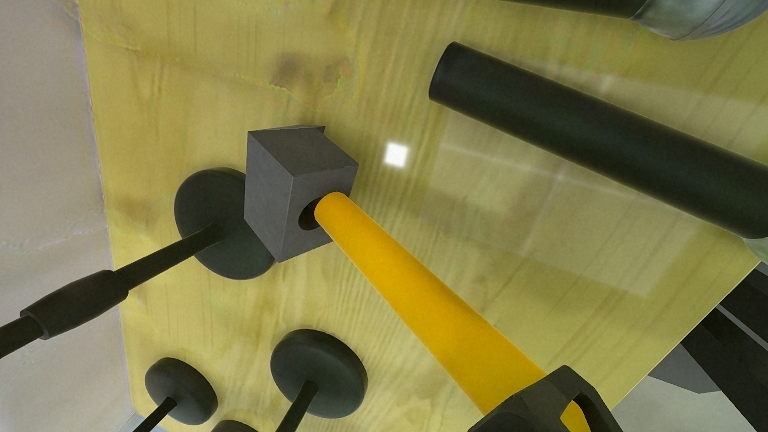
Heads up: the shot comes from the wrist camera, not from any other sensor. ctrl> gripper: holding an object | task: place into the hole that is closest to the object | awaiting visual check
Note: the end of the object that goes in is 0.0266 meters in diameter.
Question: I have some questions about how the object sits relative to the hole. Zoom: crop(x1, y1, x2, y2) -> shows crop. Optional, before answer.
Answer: crop(250, 90, 460, 300)
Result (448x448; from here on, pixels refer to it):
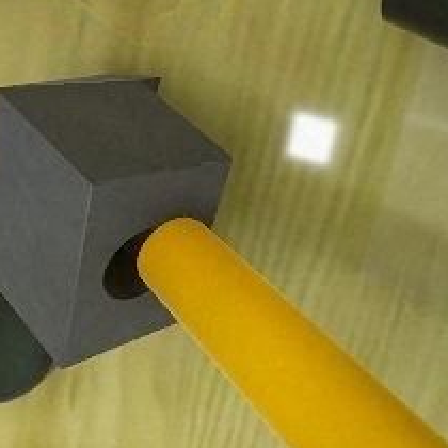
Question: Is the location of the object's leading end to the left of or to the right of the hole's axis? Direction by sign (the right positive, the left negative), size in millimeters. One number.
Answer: 8.8
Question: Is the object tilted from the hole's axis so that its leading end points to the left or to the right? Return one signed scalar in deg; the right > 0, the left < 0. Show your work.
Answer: Leading end at (168, 247)
50 mm back along its center line: (277, 357)
If it were straight, that would be at (279, 356)
The difference has a component of 2.4 px to the left
At about 3.75 px/mm, that's 2.4 / 3.75 = 0.6 mm
Its rear end leans asin(0.6 / 50) = 1° that way, so its leading end points to the right
=> 1
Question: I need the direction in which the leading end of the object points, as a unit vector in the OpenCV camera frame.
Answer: [-0.67, -0.61, 0.43]
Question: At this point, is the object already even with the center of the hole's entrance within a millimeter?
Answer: yes
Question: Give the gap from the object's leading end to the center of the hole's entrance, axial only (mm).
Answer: 0.8 mm
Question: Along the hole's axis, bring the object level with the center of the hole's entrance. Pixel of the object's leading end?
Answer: (166, 245)
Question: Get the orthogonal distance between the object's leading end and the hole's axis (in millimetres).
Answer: 8.9 mm
